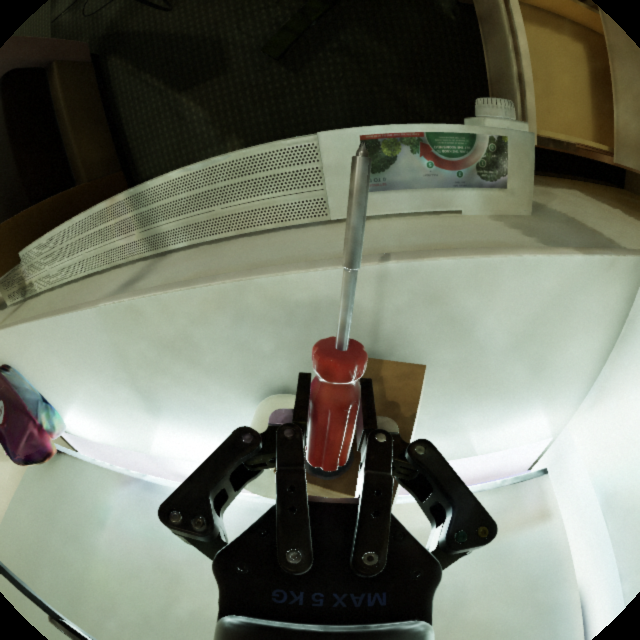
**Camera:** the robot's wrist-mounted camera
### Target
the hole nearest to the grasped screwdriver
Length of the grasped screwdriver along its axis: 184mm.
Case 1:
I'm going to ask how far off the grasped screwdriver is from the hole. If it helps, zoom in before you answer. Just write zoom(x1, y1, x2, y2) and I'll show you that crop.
zoom(220, 330, 400, 510)
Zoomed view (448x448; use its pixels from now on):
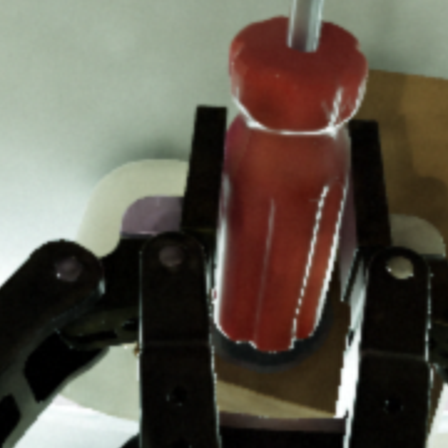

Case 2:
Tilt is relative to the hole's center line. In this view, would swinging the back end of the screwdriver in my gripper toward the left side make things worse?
No

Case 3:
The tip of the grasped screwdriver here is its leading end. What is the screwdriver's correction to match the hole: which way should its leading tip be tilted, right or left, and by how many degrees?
Right, 16 degrees

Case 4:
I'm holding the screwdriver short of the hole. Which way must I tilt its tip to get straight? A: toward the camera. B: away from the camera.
B

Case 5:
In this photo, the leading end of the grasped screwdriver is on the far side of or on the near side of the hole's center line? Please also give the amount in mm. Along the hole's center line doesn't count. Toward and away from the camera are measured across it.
near side, 1.8 mm

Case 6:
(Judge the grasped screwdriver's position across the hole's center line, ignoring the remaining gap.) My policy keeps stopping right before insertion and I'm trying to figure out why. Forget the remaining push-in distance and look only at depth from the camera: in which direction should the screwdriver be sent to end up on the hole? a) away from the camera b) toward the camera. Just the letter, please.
a
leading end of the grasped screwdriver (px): (265, 314)
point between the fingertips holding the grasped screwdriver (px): (286, 140)
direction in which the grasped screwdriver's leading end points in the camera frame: [-0.07, 0.90, 0.43]
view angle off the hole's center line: 29°
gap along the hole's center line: 4.0 mm
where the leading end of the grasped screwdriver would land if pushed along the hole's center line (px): (267, 321)
